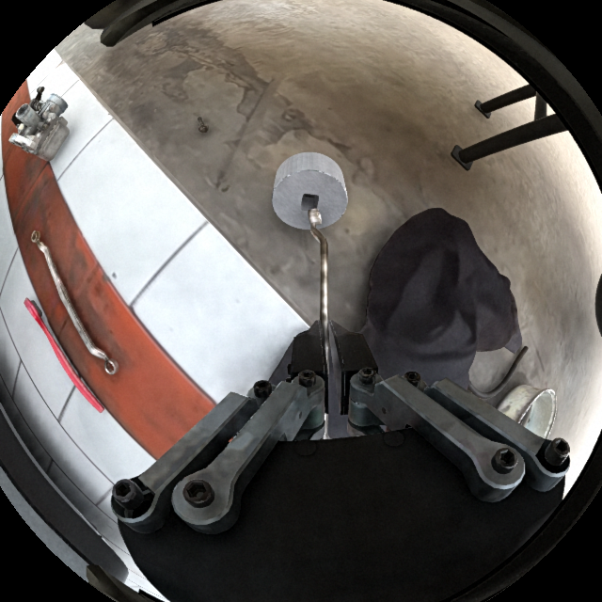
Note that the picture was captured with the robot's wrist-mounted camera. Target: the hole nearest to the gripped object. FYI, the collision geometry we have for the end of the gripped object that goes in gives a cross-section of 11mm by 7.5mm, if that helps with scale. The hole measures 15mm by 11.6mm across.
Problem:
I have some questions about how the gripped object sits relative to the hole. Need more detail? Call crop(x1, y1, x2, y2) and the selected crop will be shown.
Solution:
crop(260, 170, 360, 270)
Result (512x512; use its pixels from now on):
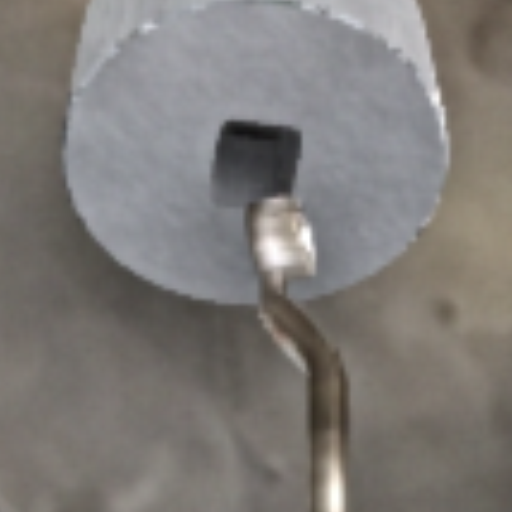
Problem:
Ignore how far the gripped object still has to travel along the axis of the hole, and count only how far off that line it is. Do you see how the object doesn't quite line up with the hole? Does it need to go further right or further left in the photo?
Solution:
It needs to go further left.
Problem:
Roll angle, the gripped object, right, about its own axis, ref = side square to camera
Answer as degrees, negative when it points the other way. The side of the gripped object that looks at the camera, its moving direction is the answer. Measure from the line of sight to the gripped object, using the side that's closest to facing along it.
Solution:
-13
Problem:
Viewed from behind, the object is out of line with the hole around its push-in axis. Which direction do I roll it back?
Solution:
Clockwise
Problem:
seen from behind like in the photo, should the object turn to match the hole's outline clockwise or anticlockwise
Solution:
clockwise
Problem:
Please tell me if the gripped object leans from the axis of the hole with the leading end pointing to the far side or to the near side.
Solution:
near side
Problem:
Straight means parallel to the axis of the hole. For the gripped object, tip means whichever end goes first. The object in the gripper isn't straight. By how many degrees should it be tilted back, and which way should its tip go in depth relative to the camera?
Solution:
16°, tip away from the camera
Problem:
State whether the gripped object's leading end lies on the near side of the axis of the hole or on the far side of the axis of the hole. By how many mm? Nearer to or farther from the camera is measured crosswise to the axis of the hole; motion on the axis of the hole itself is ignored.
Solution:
0 mm
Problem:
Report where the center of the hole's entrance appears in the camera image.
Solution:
(254, 167)
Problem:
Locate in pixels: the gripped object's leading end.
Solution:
(277, 205)
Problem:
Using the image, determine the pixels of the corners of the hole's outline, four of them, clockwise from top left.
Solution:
(220, 118), (306, 129), (287, 214), (205, 204)
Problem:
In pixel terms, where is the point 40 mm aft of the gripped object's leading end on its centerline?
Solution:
(282, 484)
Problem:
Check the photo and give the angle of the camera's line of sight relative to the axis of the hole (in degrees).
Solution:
37°
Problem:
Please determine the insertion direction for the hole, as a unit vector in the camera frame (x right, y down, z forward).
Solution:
[0.02, -0.86, 0.50]
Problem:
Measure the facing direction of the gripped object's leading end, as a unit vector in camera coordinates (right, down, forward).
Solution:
[0.01, -0.97, 0.25]
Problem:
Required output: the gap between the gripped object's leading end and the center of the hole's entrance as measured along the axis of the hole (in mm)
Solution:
9 mm
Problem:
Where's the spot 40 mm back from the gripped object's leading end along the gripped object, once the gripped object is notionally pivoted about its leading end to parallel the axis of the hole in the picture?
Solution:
(282, 433)
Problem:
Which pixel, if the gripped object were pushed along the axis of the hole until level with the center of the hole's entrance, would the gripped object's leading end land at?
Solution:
(276, 166)
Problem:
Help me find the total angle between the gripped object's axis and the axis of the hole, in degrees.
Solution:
16°
